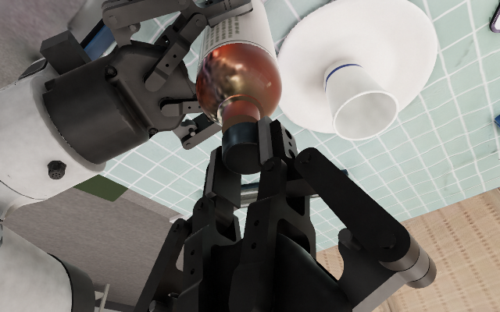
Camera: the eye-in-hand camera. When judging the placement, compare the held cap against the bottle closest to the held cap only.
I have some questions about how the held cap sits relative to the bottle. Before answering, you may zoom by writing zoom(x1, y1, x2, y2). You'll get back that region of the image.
zoom(200, 80, 300, 180)
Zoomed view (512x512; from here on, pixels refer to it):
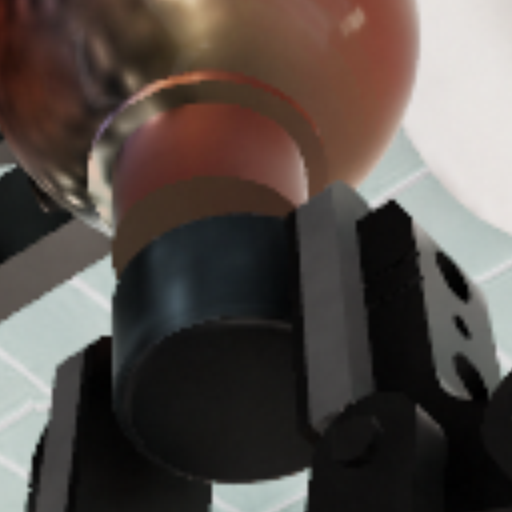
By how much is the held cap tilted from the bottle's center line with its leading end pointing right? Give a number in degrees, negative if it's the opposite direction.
0
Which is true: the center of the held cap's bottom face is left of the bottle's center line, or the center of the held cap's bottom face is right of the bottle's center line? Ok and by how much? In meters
0.0026 m right
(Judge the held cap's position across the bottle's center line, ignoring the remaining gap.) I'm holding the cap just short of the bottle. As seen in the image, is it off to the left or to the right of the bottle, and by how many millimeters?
To the right, 2.6 mm
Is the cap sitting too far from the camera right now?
Yes
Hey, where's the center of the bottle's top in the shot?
(212, 255)
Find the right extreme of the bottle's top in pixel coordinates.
(314, 248)
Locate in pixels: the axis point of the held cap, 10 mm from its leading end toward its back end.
(242, 367)
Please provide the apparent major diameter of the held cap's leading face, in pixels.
252
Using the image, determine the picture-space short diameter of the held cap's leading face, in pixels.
180
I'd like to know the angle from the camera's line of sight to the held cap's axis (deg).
45
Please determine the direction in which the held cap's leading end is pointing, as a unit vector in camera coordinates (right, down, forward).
[-0.07, -0.74, 0.67]
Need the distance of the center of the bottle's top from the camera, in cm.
18.2 cm
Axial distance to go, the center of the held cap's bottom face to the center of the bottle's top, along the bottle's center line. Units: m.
0.0065 m
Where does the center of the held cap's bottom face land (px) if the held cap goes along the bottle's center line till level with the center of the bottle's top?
(234, 271)
